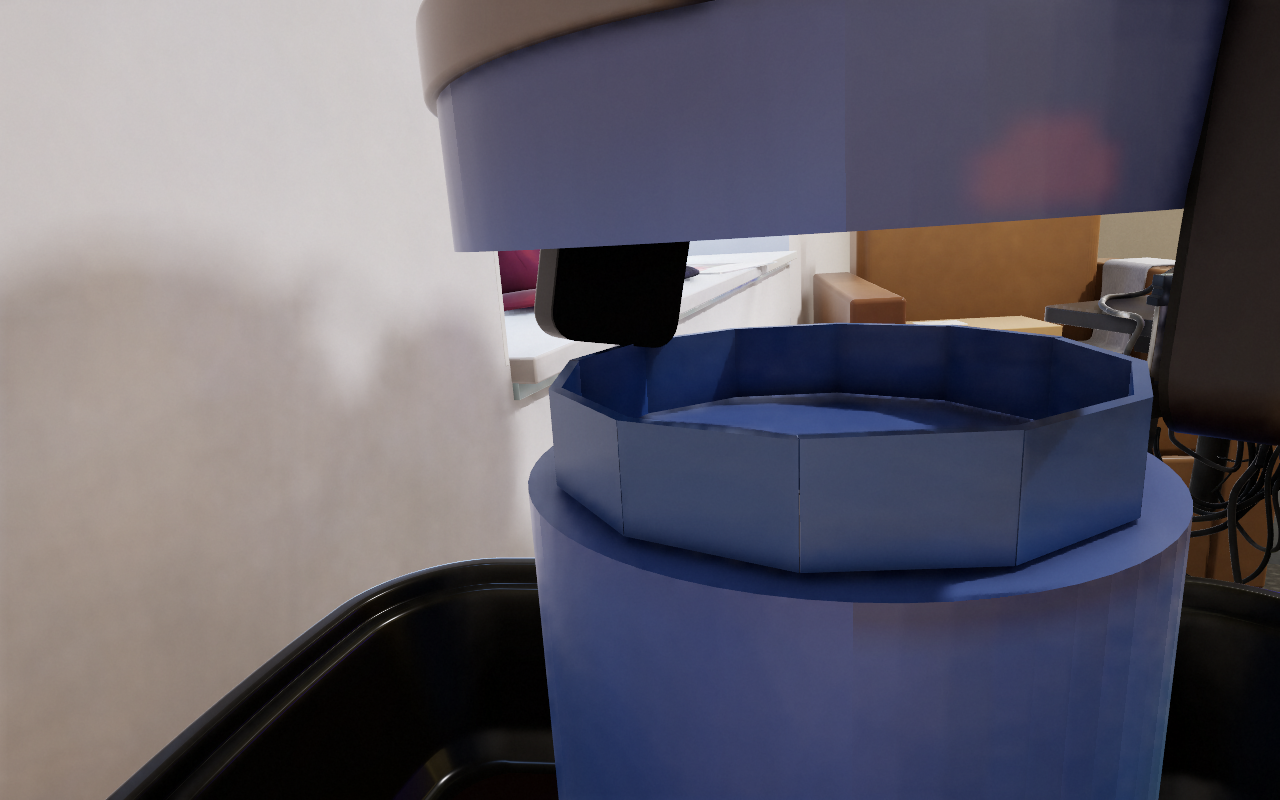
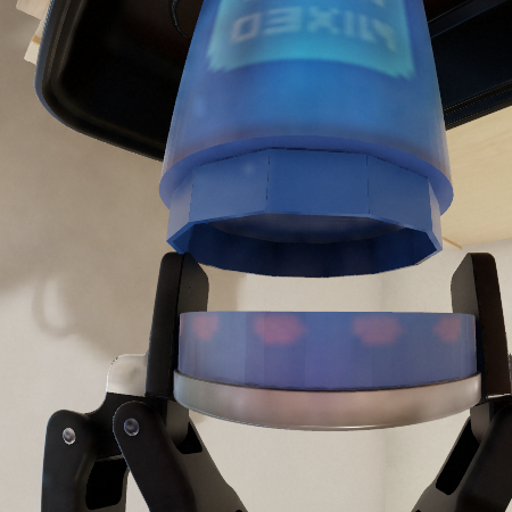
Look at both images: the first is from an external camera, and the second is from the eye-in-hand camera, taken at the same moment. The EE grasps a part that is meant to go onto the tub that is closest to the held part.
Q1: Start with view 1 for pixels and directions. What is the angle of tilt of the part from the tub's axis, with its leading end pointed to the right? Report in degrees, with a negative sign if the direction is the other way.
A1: 0
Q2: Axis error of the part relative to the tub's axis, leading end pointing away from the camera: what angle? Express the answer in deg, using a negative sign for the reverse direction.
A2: 0
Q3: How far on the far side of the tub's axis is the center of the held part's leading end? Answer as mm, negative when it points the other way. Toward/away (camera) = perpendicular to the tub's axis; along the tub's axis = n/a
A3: -9
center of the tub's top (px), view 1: [824, 359]
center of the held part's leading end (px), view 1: [815, 227]
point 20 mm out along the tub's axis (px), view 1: [823, 186]
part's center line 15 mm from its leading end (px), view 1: [813, 72]
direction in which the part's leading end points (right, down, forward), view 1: [0.07, 0.97, 0.22]
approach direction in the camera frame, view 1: [0.06, 0.97, 0.23]
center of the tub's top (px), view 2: [305, 256]
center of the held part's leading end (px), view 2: [327, 322]
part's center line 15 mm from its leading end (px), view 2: [327, 380]
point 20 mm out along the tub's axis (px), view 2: [304, 339]
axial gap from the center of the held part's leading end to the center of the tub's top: 16 mm
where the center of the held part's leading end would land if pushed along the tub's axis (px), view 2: [327, 262]
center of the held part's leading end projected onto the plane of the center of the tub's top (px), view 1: [816, 375]
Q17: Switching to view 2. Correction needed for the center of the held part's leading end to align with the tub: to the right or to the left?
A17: left
